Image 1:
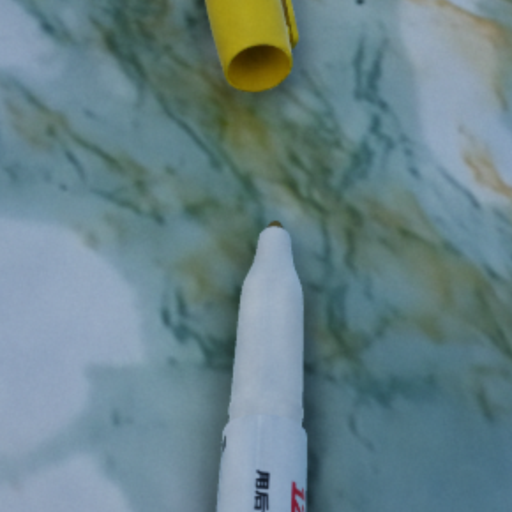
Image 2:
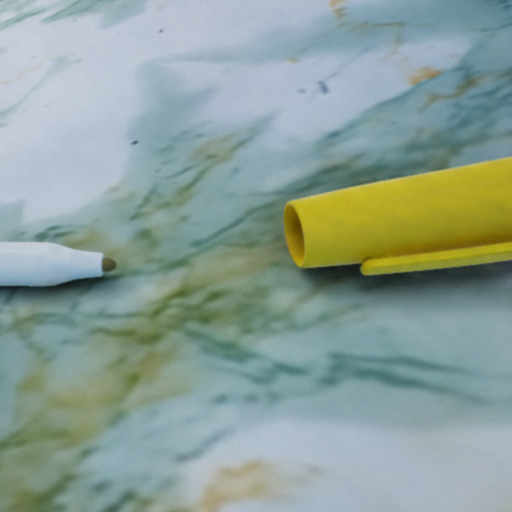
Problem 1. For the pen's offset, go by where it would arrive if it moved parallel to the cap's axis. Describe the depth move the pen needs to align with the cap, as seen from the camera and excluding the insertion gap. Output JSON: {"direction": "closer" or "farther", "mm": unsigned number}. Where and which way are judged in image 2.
{"direction": "closer", "mm": 3.1}
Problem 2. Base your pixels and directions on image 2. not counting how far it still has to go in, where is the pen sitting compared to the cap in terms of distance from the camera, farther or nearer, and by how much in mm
farther, 3.1 mm
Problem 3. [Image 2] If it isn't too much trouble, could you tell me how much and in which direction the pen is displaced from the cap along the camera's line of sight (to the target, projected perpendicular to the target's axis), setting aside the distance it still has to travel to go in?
3.1 mm away from the camera
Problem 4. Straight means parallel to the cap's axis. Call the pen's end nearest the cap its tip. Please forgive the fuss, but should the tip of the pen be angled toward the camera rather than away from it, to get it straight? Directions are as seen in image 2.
No
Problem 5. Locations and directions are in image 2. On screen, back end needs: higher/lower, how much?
Lower, 9.4°
